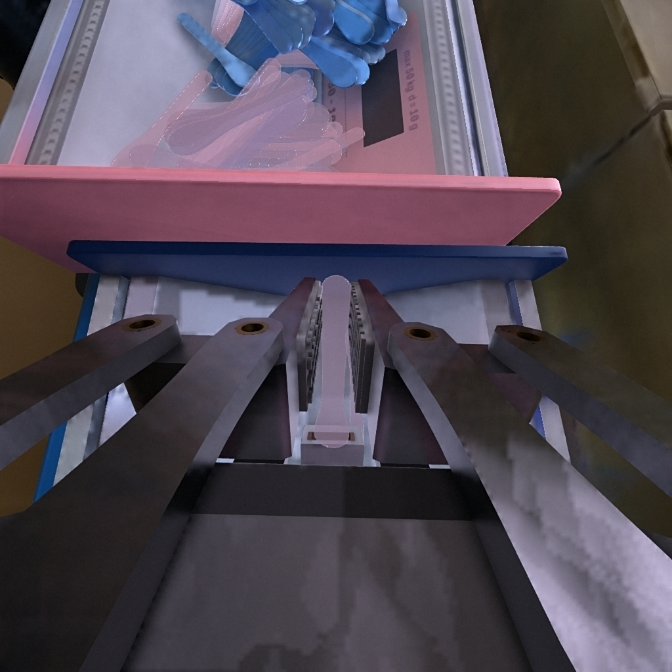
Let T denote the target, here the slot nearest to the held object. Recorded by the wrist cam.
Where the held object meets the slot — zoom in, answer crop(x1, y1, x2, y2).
crop(280, 330, 440, 490)
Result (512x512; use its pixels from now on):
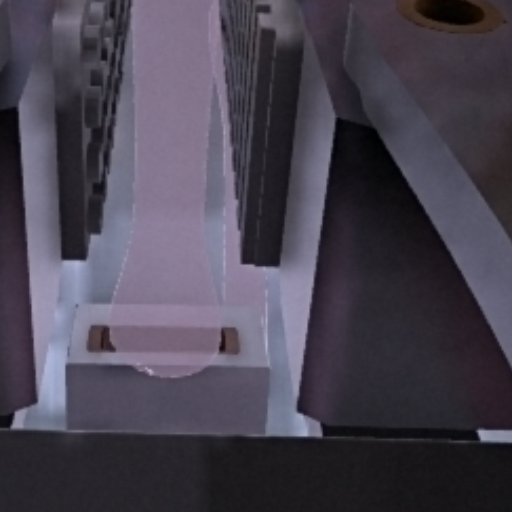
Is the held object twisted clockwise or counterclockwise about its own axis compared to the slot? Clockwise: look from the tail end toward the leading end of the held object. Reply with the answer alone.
clockwise
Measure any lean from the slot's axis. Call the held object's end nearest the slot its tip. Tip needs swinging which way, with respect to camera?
Toward the camera.
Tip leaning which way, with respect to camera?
Away from the camera.
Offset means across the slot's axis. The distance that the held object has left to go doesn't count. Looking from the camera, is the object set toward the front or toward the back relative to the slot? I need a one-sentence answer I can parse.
It is set toward the front.
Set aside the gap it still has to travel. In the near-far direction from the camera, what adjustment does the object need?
Move it farther from the camera.
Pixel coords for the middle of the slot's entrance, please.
(163, 339)
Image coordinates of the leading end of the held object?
(163, 374)
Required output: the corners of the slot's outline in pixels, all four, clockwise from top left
(102, 327), (224, 329), (226, 351), (99, 349)
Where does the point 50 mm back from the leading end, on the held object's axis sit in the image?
(168, 217)
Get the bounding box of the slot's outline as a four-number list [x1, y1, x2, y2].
[99, 327, 226, 351]
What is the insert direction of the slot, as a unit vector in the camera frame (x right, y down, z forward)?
[-0.03, 0.95, 0.31]
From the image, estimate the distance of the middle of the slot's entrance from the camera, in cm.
19.7 cm
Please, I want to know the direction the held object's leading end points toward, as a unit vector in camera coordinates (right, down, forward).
[-0.03, 0.81, 0.59]
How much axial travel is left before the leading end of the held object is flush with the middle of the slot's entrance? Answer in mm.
1.4 mm
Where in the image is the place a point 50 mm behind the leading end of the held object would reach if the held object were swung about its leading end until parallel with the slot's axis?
(168, 161)
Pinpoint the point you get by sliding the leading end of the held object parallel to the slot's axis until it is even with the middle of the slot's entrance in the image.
(163, 379)
